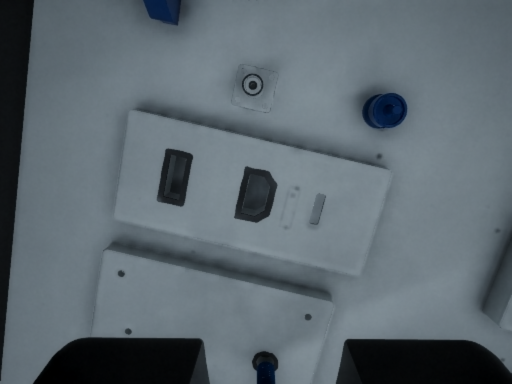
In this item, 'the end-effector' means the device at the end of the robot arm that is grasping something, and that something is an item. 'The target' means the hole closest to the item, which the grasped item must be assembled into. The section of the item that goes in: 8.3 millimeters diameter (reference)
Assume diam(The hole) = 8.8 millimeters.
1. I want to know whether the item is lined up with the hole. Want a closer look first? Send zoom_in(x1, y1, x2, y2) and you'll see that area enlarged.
zoom_in(220, 284, 320, 384)
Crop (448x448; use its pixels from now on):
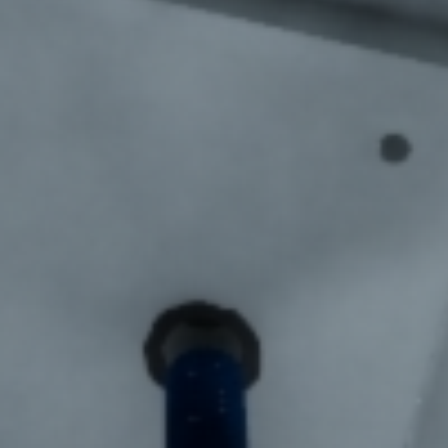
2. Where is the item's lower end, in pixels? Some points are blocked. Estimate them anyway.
[204, 378]
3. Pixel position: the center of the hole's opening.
[202, 354]
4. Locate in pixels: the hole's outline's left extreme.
[162, 352]
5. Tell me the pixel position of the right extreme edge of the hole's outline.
[243, 355]
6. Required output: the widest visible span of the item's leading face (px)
79
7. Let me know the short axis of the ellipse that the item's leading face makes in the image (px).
70
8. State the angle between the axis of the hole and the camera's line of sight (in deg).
38
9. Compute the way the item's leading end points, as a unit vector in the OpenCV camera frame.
[0.02, -0.18, 0.98]
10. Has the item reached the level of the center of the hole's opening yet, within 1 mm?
No
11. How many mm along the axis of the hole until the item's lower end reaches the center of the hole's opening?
6.3 mm
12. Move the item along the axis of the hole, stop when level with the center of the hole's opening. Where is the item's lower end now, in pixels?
[205, 338]
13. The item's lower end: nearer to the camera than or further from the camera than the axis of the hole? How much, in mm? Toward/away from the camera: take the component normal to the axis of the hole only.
2.0 mm nearer
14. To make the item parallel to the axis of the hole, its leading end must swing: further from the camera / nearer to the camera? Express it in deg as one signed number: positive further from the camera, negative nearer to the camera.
-1
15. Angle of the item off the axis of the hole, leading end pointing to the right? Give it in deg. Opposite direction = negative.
-1
